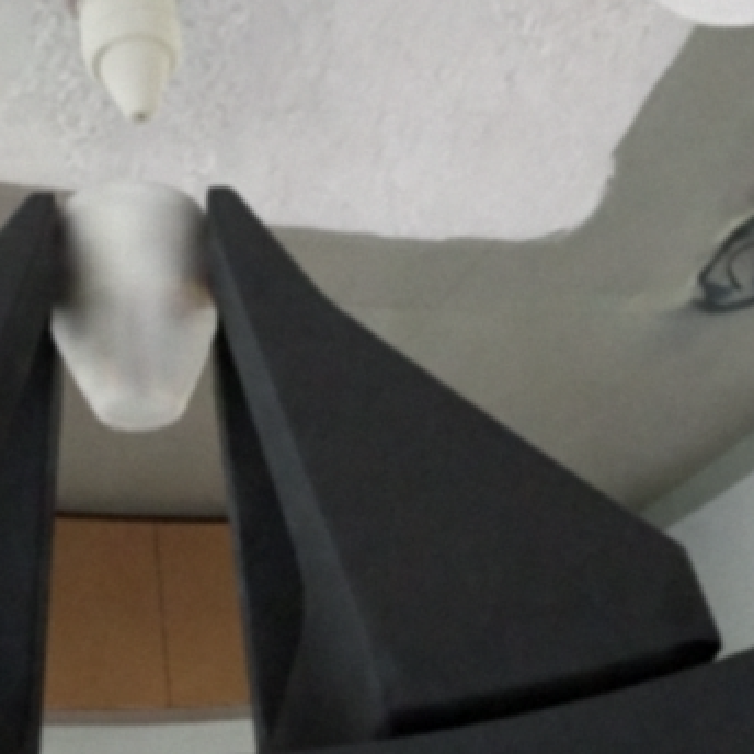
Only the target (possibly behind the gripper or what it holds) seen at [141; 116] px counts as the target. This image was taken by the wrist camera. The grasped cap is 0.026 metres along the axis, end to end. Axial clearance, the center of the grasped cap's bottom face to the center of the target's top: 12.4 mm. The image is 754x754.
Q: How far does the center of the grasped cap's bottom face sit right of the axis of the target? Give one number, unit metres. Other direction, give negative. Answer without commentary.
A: -0.0028
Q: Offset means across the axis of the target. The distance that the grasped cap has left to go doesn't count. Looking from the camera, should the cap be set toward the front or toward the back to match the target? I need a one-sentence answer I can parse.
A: It should be set toward the front.
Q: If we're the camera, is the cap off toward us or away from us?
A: away from us
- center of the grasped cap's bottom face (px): [128, 230]
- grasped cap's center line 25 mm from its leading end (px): [140, 409]
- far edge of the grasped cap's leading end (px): [132, 276]
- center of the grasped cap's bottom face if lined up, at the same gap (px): [148, 193]
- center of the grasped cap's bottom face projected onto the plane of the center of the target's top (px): [122, 154]
